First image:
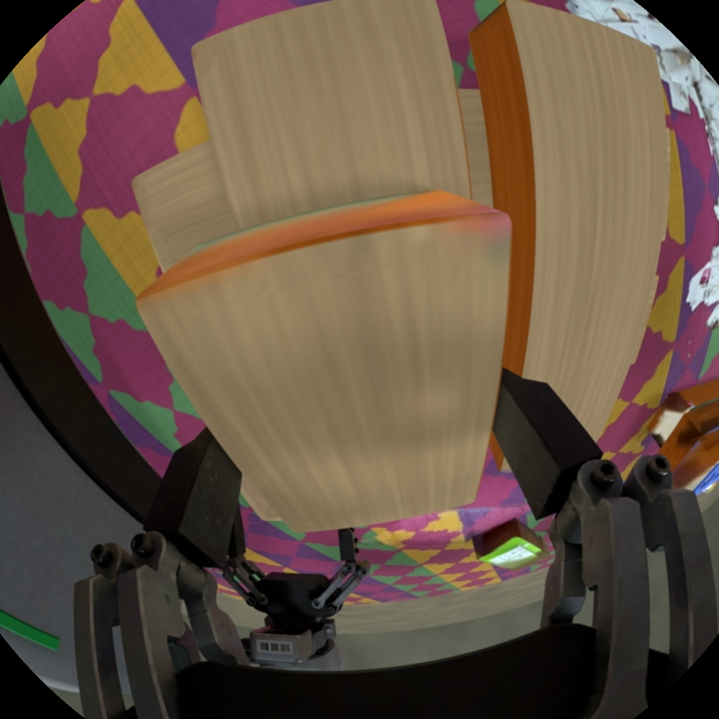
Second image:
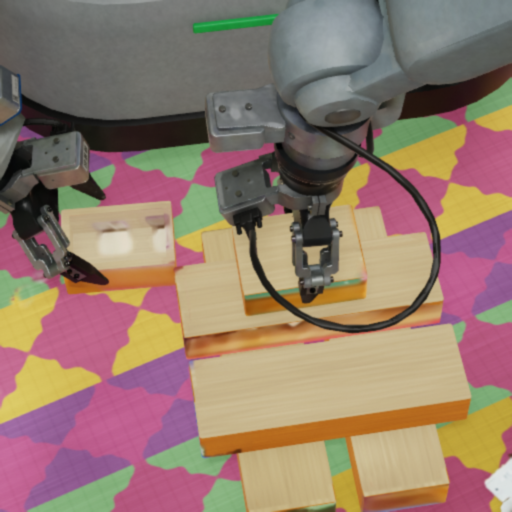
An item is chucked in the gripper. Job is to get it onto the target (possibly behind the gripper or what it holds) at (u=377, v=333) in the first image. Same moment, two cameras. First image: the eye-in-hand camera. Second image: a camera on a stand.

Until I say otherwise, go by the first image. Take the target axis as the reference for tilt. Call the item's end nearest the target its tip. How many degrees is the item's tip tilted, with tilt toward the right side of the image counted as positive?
-3.2°
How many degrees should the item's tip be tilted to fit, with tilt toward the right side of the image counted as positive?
3.2°
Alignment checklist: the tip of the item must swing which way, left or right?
right
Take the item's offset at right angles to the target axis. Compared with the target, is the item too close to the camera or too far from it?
Too far
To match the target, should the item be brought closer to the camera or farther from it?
Closer
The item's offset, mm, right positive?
-10.1 mm
